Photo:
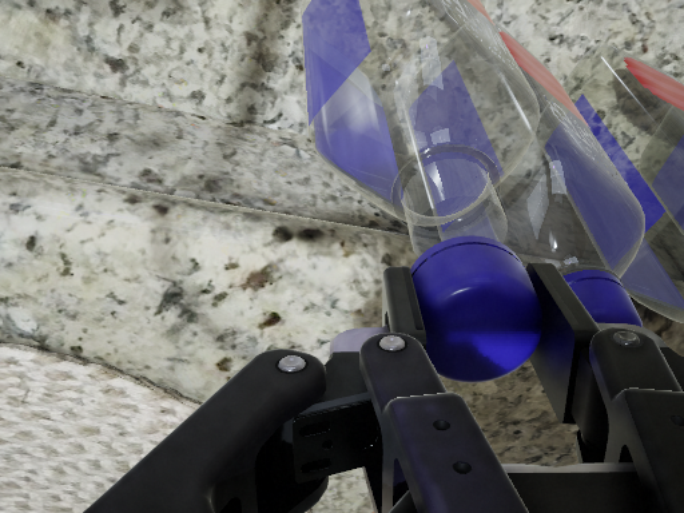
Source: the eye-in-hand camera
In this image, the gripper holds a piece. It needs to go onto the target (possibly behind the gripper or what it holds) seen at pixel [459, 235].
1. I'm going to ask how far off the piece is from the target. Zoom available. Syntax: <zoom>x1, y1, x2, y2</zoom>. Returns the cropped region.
<zoom>280, 110, 580, 410</zoom>
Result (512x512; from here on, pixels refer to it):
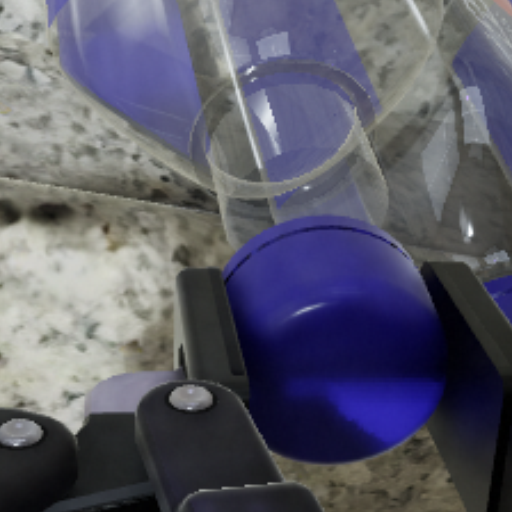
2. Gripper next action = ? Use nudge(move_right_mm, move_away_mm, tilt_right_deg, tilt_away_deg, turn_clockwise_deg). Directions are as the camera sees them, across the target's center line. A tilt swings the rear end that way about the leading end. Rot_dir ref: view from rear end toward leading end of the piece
nudge(2.7, -3.0, 0, 12, 0)
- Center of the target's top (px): (305, 214)
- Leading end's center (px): (315, 306)
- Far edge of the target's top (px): (323, 271)
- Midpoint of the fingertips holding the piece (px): (315, 322)
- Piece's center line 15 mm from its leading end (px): (333, 366)
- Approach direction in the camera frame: [-0.07, -0.65, 0.75]
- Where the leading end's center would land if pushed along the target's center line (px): (293, 232)
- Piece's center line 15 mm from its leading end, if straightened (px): (337, 382)
